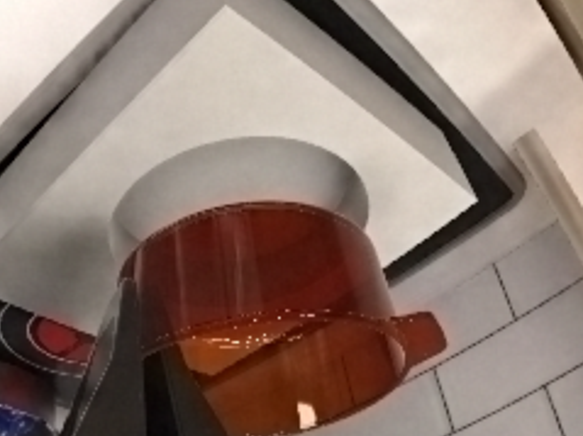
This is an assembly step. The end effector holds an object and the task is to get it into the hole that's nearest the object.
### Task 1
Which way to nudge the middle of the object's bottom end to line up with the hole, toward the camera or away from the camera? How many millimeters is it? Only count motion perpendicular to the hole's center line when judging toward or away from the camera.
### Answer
Toward, 6.5 mm
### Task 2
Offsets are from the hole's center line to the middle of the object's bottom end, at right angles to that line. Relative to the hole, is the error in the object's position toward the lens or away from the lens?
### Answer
Away from the lens
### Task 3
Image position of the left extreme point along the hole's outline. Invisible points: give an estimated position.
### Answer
[113, 256]
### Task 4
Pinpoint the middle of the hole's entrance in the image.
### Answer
[241, 235]
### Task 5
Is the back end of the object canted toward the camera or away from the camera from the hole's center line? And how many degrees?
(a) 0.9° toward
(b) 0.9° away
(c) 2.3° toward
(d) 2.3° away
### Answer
d
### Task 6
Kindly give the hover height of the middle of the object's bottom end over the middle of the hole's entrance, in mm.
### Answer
12.4 mm
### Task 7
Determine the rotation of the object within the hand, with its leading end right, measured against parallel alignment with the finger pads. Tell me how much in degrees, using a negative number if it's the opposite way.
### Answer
-1.0
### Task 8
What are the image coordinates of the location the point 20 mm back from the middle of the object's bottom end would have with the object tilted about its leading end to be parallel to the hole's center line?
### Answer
[256, 333]
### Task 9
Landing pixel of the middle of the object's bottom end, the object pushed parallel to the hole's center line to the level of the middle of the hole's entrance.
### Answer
[242, 247]
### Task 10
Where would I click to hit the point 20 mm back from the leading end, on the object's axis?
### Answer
[254, 335]
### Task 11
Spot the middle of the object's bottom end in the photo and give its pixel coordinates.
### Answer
[247, 278]
